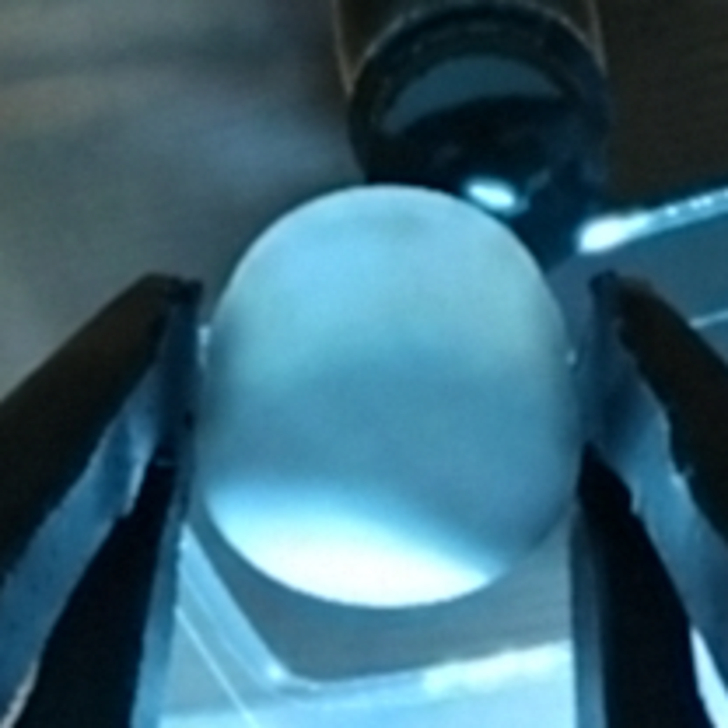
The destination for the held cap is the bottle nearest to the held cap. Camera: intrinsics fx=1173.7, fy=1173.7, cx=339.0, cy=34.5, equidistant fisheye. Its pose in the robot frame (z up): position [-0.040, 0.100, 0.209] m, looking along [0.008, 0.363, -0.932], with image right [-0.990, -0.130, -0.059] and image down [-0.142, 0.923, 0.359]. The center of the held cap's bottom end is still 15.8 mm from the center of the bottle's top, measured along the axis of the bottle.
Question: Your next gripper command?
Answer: Shift the held cap 9.7 mm right and 5.1 mm toward the camera. Then push it straight on.
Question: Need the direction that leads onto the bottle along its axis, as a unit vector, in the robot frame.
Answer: [0.00, 0.00, -1.00]
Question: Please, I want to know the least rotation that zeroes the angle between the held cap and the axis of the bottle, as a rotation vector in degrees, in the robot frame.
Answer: [0, 2, 0]
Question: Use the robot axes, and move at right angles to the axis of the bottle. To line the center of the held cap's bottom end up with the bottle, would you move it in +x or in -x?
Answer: -x
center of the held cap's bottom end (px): (387, 326)
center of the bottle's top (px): (487, 189)
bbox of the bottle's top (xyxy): [364, 77, 608, 290]
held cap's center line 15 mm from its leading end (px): (387, 434)
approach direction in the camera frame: [0.06, -0.36, 0.93]
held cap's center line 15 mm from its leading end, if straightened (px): (382, 434)
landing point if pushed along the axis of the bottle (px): (391, 236)
